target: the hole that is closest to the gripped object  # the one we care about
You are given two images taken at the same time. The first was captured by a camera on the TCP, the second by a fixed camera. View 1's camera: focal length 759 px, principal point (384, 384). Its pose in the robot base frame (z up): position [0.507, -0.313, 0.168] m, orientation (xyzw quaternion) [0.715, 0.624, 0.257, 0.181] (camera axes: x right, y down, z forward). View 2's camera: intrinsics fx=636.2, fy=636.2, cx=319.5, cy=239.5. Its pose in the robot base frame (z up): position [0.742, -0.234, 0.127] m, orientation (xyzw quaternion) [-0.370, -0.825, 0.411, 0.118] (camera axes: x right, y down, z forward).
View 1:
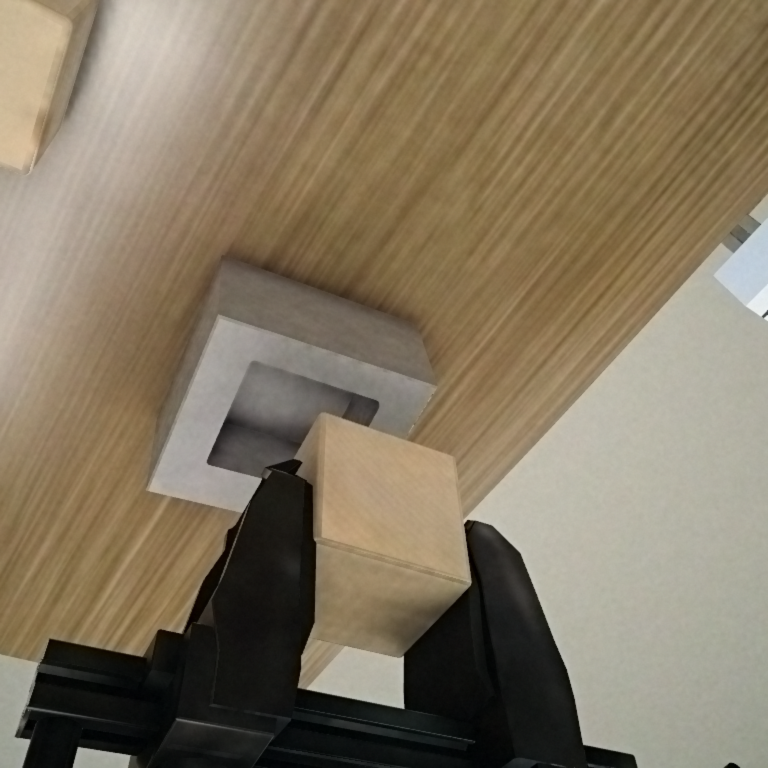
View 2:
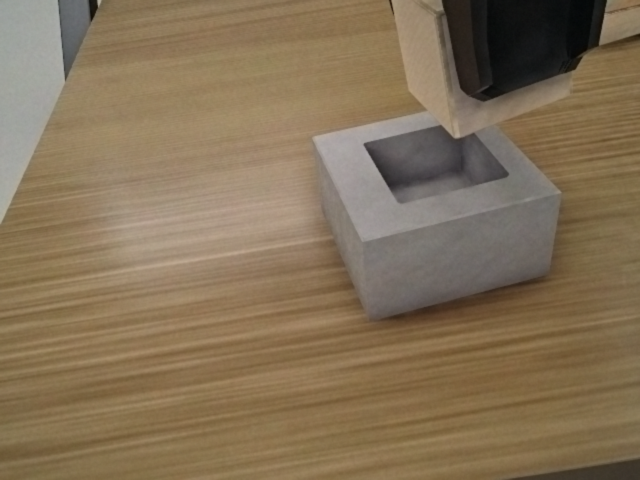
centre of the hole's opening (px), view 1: (293, 432)
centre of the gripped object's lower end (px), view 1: (361, 479)
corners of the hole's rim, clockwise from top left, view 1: (251, 359), (384, 401), (329, 495), (203, 464)
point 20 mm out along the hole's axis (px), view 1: (297, 491)
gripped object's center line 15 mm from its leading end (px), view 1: (361, 537)
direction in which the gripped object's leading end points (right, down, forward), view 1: [-0.03, -0.67, 0.75]
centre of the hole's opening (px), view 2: (433, 158)
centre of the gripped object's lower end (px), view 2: (486, 92)
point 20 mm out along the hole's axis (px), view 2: (433, 93)
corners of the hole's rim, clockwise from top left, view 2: (361, 142), (462, 119), (513, 176), (398, 204)
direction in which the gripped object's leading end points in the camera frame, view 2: [0.26, 0.75, 0.60]
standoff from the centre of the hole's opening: 22.6 mm
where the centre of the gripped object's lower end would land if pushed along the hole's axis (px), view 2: (481, 169)
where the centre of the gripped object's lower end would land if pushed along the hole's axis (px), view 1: (349, 413)

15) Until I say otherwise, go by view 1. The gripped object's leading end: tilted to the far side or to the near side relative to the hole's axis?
near side

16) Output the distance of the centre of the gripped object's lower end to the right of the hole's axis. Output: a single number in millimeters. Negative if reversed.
13.6

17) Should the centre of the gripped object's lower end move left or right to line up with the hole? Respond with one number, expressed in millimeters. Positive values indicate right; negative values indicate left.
-13.6

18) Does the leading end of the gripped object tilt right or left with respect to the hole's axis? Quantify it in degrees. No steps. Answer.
7 degrees right

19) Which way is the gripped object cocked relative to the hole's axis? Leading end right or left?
right

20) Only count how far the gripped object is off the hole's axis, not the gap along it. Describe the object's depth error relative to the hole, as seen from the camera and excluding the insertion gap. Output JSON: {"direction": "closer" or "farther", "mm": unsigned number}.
{"direction": "closer", "mm": 3.6}

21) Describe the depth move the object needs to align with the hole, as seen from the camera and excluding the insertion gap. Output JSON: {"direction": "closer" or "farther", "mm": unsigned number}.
{"direction": "farther", "mm": 3.6}

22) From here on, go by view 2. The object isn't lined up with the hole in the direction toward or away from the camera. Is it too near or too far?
Too near

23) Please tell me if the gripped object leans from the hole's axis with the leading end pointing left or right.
right

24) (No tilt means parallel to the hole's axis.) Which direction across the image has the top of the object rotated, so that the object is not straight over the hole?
Left
